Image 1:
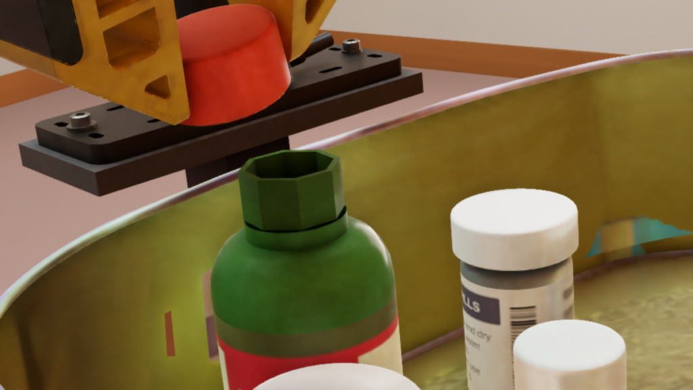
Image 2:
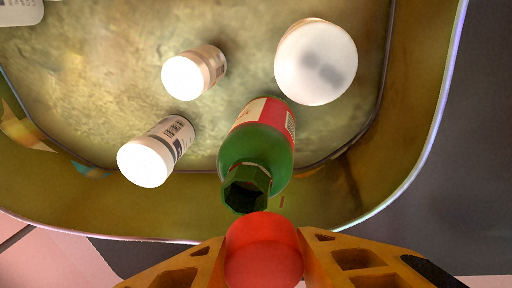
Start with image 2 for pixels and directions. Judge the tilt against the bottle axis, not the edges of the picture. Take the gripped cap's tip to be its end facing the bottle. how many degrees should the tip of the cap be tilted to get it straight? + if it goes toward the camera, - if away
+8°

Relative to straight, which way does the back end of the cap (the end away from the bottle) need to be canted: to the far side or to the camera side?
Far side

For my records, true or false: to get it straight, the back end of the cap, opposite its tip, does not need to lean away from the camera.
False

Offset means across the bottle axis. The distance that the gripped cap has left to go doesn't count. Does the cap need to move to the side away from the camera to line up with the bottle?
No

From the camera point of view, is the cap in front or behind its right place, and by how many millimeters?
Behind, 2.9 mm

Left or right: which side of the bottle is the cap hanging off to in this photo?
right

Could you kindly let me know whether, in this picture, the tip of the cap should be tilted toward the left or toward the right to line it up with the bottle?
The tip should be tilted toward the right.

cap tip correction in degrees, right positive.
11
